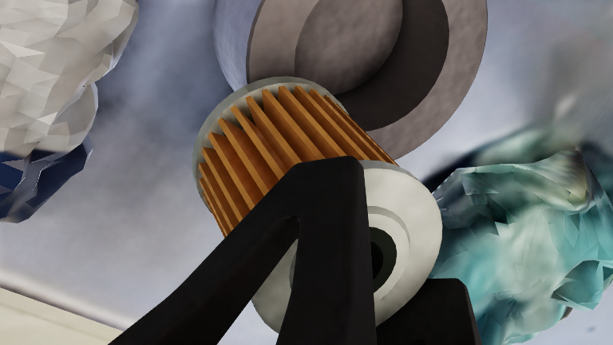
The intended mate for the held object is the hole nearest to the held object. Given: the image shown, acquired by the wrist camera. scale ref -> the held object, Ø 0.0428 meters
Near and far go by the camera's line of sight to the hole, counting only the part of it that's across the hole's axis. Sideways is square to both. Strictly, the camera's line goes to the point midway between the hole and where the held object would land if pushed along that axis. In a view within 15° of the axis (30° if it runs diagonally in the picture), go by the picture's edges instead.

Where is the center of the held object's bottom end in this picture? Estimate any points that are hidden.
[273, 154]
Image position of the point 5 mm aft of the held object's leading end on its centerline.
[280, 163]
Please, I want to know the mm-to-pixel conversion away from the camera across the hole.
3.3
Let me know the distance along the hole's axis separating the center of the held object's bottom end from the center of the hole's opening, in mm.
2.4
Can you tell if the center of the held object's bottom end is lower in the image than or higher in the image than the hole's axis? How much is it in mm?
36.6 mm lower
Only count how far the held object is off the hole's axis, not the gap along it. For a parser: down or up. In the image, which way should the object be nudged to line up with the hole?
up
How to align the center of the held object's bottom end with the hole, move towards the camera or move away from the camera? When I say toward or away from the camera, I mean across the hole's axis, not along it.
away
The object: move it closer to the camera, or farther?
Farther
